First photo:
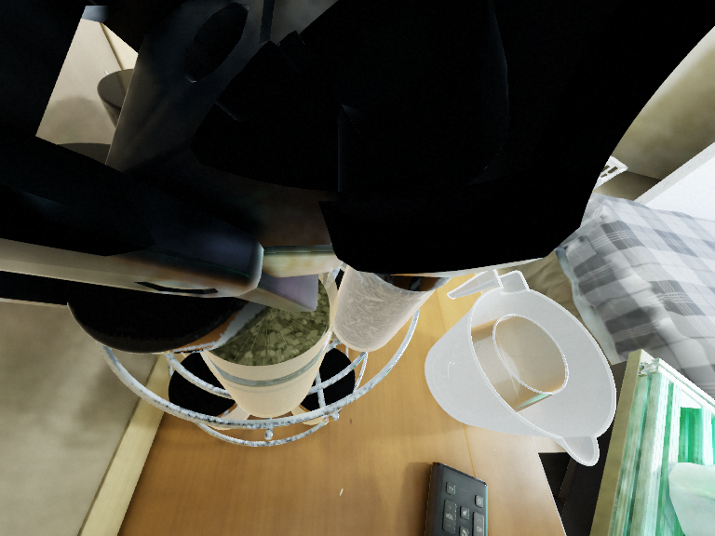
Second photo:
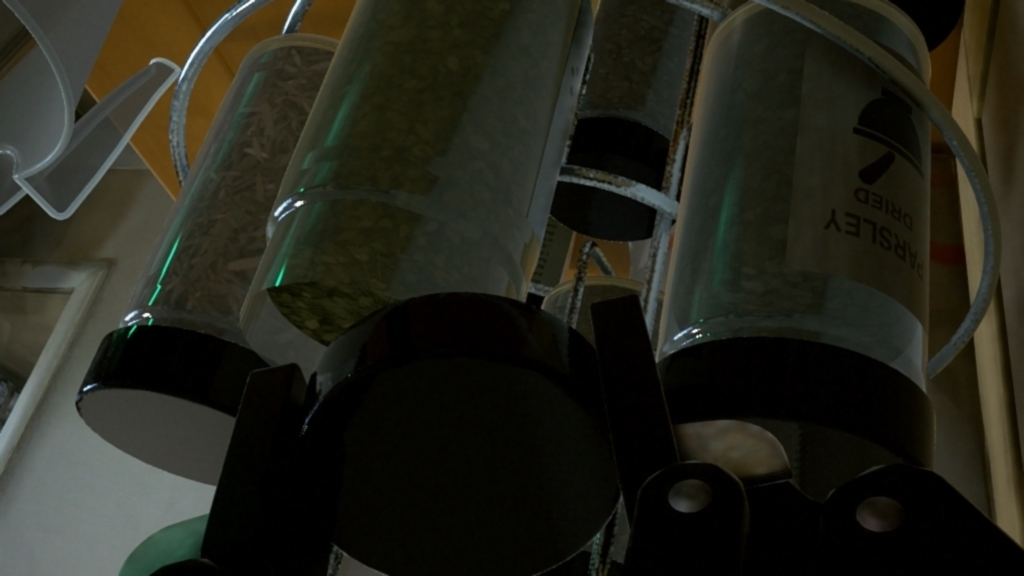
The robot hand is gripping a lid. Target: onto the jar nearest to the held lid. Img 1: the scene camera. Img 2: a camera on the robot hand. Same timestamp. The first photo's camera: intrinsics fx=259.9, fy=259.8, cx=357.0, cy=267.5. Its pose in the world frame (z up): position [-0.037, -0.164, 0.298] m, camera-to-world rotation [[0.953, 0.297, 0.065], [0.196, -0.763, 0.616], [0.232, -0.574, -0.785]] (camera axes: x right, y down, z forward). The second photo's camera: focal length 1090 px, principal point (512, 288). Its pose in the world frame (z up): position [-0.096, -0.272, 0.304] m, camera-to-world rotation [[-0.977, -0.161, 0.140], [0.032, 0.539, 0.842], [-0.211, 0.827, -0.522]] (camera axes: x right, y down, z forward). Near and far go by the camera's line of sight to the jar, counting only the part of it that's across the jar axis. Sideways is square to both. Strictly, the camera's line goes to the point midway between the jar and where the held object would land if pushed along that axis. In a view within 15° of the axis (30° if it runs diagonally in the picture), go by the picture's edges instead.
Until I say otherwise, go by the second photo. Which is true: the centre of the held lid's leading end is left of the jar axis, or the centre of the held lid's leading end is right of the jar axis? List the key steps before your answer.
Leading end at (462, 418), jar at (381, 313)
Gap along the axis ≈ 14.7 mm
Pushed straight on, it lands at (484, 332)
Its miss has a component of 104.5 px right
Scale that way ≈ 6.56 px/mm
Offset = 104.5 / 6.56 = 15.9 mm
Answer: right
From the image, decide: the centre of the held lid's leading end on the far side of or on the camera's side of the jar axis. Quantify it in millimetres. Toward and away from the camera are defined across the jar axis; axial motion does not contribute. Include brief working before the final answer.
The second photo: leading end at (462, 418), jar at (381, 313)
The first photo: leading end at (204, 259), jar at (268, 305)
Let g be the gap along the axis, d the offset away from the second photo's camera, and s the offset to the right in the second photo
s ≈ 15.9 mm
In the second photo it looks 10.9 mm out along the axis: 0.88 g + 0.47 d - 0.03 s = 10.9
In the first photo it looks -14.4 mm across the axis (right is positive): 0.64 d - 0.77 s = -14.4
Solving: g = 14.7 mm, d = -3.4 mm
Answer: camera's side, 3.4 mm
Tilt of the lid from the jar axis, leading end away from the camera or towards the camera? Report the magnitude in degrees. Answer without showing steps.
away, 25°
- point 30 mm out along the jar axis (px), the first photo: (263, 239)
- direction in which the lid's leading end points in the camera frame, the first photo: [0.08, 0.29, 0.95]
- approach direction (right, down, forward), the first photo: [-0.23, 0.57, 0.78]
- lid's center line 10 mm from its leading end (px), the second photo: (460, 467)
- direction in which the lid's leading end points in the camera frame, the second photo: [-0.02, -0.57, 0.82]
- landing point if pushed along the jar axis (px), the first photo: (216, 288)
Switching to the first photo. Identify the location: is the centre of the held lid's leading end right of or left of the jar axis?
left
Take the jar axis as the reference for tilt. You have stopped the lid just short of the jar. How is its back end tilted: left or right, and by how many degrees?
Left, 24°
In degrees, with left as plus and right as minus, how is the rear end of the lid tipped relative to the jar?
+24°
